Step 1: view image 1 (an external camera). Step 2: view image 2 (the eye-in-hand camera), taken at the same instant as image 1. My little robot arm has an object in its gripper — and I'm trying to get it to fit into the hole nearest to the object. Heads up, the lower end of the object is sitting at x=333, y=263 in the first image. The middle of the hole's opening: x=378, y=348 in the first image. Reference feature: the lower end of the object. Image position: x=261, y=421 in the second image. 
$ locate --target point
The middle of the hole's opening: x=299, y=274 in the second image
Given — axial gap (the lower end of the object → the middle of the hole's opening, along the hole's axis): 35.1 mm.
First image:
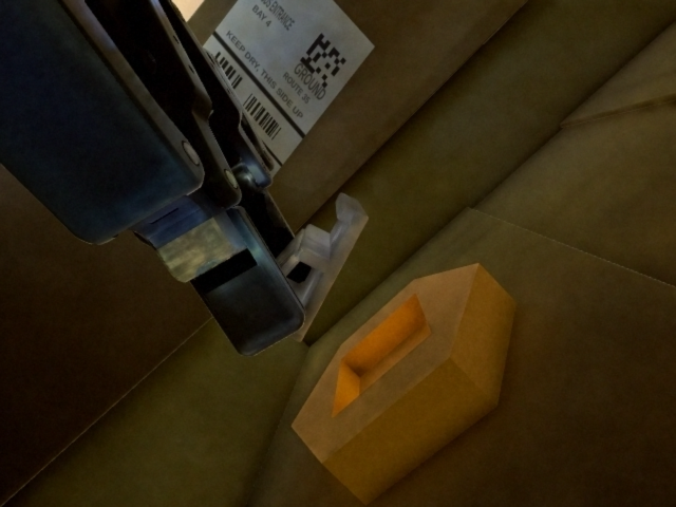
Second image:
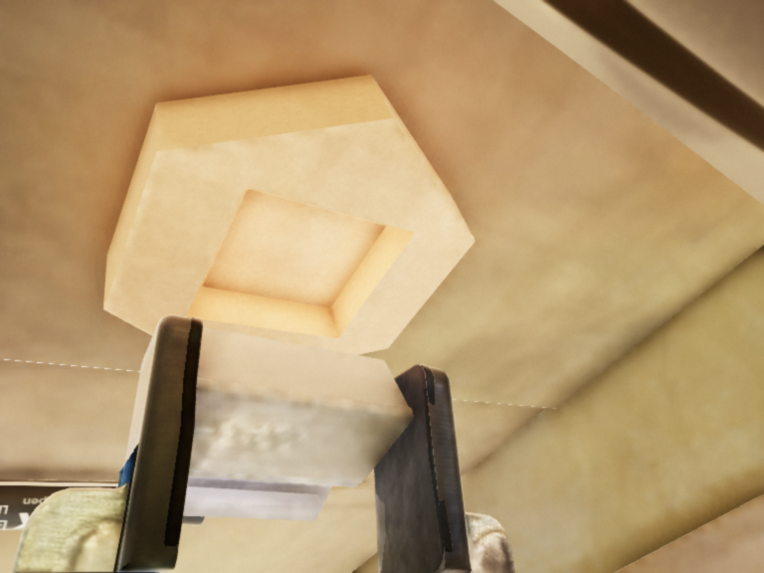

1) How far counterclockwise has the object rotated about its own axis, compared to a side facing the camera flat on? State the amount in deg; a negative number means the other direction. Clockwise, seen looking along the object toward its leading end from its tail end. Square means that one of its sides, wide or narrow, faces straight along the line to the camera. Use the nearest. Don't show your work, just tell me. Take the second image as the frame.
-26
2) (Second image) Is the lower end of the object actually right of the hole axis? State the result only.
No
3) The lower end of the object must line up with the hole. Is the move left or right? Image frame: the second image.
Right
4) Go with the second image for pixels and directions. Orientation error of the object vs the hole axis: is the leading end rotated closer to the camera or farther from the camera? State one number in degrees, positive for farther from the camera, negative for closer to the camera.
+18
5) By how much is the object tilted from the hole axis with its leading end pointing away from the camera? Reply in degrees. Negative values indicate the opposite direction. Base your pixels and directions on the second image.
+18
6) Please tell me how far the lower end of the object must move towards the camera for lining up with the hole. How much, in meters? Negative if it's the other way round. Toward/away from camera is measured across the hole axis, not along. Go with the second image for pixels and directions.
+0.0062
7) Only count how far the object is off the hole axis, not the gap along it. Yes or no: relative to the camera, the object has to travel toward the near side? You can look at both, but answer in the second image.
Yes
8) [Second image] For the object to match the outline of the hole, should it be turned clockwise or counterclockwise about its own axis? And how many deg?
Clockwise, 1°
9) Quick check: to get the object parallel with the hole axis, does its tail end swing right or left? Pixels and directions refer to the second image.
Left
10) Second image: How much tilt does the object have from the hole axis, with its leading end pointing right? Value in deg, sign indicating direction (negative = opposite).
-3
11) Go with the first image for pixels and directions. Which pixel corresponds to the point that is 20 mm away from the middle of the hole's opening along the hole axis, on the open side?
x=340, y=310
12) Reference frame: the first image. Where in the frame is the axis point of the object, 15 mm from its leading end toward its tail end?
x=293, y=243
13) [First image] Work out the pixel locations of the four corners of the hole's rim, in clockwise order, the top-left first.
x=340, y=359, x=415, y=292, x=431, y=333, x=331, y=418
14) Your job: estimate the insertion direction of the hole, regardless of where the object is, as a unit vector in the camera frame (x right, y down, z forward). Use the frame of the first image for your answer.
[0.70, 0.71, 0.08]
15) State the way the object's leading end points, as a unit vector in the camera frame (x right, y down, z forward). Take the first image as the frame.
[0.88, 0.45, 0.12]
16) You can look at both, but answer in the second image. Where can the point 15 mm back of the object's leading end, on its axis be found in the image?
x=271, y=472
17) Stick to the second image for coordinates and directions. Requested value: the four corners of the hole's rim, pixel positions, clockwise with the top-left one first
x=246, y=186, x=415, y=232, x=338, y=338, x=185, y=317
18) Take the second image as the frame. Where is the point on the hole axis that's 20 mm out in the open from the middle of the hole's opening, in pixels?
x=314, y=337
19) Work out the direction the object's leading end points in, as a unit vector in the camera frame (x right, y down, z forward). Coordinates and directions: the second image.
[-0.30, -0.47, 0.83]
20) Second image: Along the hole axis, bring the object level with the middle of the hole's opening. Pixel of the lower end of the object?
x=245, y=301
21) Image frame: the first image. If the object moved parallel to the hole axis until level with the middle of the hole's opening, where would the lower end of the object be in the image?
x=406, y=336
